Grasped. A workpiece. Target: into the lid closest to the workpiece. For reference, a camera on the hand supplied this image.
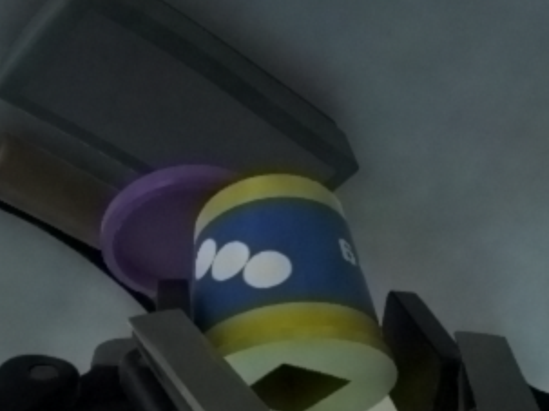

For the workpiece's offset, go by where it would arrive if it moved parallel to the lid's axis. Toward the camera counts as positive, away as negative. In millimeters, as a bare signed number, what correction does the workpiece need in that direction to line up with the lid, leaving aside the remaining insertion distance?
-19.9

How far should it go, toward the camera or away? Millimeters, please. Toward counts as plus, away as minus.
-19.9 mm

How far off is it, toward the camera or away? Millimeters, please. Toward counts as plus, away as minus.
+19.9 mm

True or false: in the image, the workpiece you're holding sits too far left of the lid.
False

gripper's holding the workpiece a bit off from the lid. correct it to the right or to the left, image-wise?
to the left

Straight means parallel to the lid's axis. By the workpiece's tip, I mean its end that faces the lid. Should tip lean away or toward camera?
away

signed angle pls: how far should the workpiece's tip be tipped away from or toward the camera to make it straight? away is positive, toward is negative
+6°

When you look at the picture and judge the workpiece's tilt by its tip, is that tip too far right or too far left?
The tip is too far right.

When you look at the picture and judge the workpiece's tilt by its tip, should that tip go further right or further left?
The tip should go further left.
